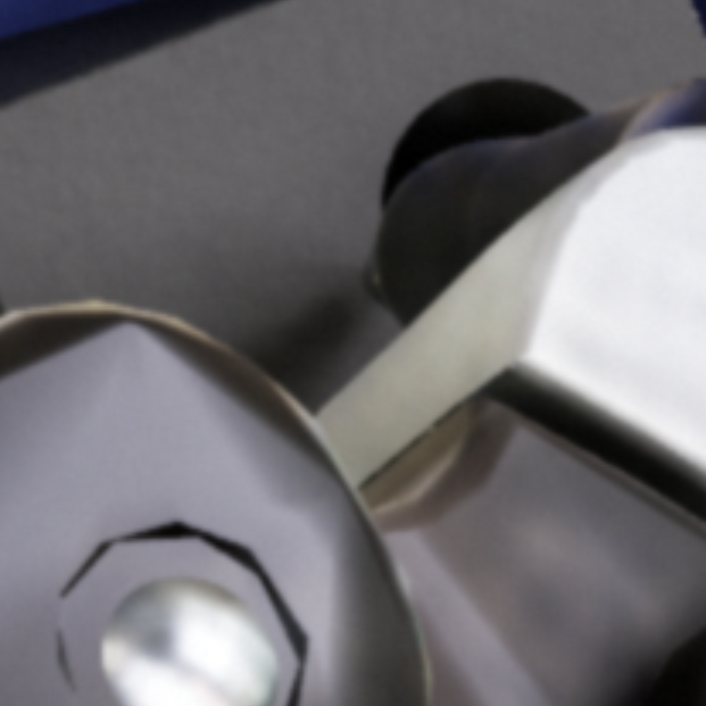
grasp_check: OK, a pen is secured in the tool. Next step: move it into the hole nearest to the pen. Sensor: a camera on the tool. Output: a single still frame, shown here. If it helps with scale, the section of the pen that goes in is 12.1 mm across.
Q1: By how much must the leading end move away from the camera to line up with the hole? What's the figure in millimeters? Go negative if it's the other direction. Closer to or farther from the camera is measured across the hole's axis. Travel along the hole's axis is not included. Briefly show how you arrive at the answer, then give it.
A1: Leading end at [383, 276], hole at [512, 215]
Gap along the axis ≈ 2.6 mm
Pushed straight in, it lands at [369, 281]
Its miss has a component of 156.3 px towards the camera
Scale that way ≈ 15.34 px/mm
Offset = 156.3 / 15.34 = 10.2 mm
Final answer: +10.2
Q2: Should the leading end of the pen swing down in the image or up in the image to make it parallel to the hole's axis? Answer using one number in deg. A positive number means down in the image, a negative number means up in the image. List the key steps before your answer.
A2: Leading end at [383, 276]
10 mm back along its center line: [442, 264]
If it were straight, that would be at [444, 258]
The difference has a component of 5.1 px down in the image
At about 17.82 px/mm, that's 5.1 / 17.82 = 0.3 mm
Its rear end leans asin(0.3 / 10) = 2° that way, so its leading end points up in the image
Final answer: +2
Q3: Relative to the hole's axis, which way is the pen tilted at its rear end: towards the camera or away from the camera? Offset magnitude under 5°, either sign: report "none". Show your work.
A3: Leading end at [383, 276]
10 mm back along its center line: [442, 264]
If it were straight, that would be at [444, 258]
The difference has a component of 3.2 px towards the camera
At about 16.57 px/mm, that's 3.2 / 16.57 = 0.2 mm
Its rear end leans asin(0.2 / 10) = 1° that way, so its leading end points away from the camera
Final answer: none
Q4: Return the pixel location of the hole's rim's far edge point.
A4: [632, 178]
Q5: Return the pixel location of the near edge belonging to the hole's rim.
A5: [387, 254]
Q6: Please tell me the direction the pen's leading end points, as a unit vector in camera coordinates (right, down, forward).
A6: [-0.39, 0.11, 0.91]
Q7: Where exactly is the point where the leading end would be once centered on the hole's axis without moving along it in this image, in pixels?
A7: [528, 210]
